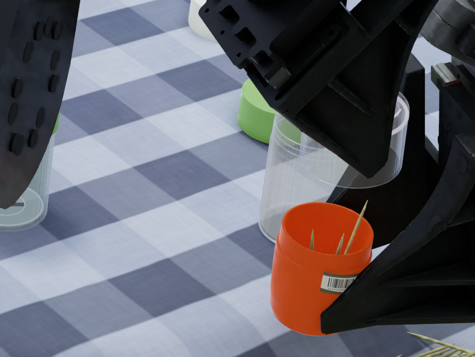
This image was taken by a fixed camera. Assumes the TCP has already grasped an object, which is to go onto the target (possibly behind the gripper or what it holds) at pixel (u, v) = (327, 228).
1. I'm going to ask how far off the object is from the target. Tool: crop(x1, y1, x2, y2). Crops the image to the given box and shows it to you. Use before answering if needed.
crop(230, 90, 430, 290)
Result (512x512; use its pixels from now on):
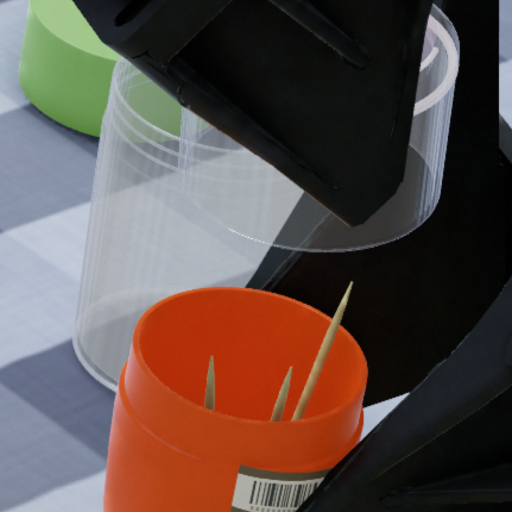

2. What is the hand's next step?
Swing the object's upper end 4° right, pivoting on its lower end. Shift the object 0.004 m left and 0.003 m towards the camera. Then guide it straight on.
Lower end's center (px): [309, 179]
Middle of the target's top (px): [250, 353]
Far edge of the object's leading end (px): [322, 109]
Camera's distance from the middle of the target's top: 87.1 cm
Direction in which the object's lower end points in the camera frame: [-0.05, 0.83, 0.56]
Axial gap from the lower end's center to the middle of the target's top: 0.038 m
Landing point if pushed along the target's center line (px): [275, 349]
